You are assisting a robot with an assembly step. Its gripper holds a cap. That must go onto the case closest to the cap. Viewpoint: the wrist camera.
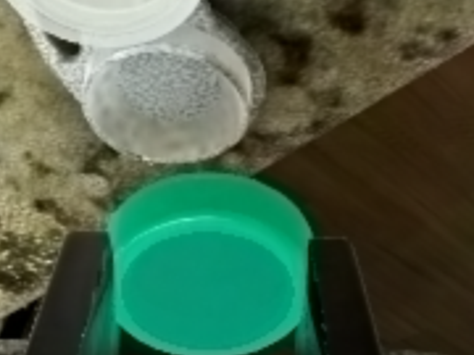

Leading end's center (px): [208, 252]
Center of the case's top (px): [164, 110]
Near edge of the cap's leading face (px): [220, 171]
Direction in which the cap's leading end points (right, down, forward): [0.06, -0.59, 0.80]
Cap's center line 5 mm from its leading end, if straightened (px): [205, 281]
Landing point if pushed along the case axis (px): [220, 134]
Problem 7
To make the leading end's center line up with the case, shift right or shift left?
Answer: Left
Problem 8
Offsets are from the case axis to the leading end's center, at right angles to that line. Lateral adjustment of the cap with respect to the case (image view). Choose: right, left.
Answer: Left
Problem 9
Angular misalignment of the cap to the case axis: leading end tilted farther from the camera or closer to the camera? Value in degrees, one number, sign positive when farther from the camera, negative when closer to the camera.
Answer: 12.4
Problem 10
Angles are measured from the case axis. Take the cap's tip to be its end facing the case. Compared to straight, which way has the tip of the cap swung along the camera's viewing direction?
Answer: Away from the camera
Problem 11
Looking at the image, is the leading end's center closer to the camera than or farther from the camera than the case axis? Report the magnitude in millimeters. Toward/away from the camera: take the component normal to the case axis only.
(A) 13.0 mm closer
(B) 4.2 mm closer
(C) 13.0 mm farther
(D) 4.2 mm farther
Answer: D
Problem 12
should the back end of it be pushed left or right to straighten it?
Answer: left
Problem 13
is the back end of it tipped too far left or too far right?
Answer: right
